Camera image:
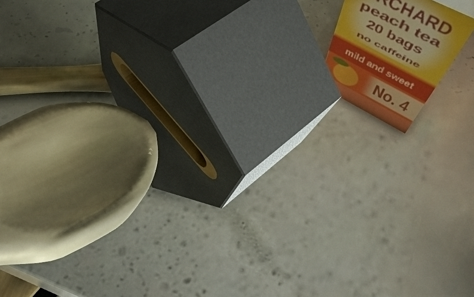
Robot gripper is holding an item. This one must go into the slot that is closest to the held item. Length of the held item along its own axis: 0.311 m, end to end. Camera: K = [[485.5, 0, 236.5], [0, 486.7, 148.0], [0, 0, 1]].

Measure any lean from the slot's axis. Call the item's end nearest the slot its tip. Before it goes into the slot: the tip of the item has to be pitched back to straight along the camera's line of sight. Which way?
Toward the lens

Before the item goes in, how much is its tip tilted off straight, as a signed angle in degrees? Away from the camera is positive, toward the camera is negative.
+5.0°

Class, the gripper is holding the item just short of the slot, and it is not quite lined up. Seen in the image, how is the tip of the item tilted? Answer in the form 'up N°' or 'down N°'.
down 7.4°

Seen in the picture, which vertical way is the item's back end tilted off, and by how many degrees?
Up, 7.4°
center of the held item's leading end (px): (151, 128)
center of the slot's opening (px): (162, 115)
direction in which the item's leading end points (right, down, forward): [0.76, -0.45, 0.47]
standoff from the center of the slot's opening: 6.5 mm
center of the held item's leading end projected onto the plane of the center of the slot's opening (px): (164, 119)
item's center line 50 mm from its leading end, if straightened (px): (43, 204)
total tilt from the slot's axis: 8.9°
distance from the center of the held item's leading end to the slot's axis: 2.2 mm
